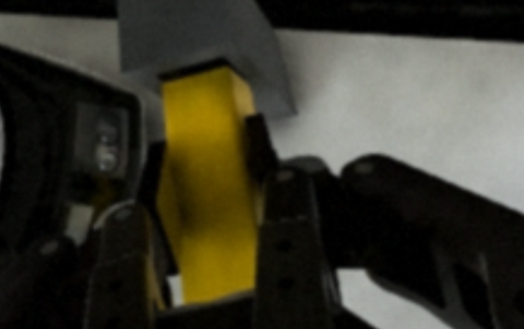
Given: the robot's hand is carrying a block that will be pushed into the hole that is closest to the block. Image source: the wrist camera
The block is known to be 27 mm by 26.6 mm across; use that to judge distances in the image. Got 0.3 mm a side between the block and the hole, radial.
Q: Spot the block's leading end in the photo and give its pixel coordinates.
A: [207, 84]
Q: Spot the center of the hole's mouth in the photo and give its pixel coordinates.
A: [201, 77]
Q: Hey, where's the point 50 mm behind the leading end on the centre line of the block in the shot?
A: [229, 232]
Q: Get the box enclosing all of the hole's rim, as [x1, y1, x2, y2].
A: [154, 56, 246, 95]
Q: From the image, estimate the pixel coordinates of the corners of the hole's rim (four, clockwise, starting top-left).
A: [154, 75], [223, 56], [246, 79], [183, 95]
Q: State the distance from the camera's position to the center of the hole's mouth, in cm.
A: 18.5 cm
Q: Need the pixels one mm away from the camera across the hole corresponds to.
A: 0.9
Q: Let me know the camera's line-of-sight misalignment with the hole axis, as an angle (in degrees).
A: 69 degrees
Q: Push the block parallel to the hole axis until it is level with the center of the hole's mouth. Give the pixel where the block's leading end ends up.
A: [206, 78]
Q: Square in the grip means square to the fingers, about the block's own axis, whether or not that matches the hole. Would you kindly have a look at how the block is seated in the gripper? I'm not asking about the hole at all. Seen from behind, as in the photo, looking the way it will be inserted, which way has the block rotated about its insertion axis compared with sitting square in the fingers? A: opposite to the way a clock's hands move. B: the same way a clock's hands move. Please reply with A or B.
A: A
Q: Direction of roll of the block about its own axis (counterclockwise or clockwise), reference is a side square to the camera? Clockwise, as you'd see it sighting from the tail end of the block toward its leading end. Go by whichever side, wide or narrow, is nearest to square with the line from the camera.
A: counterclockwise
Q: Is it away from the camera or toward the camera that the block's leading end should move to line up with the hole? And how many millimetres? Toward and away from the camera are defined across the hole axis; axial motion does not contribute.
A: Can't tell exactly from this view: probably between 11.0 mm toward and 0.0 mm. A closer look or another angle would help.
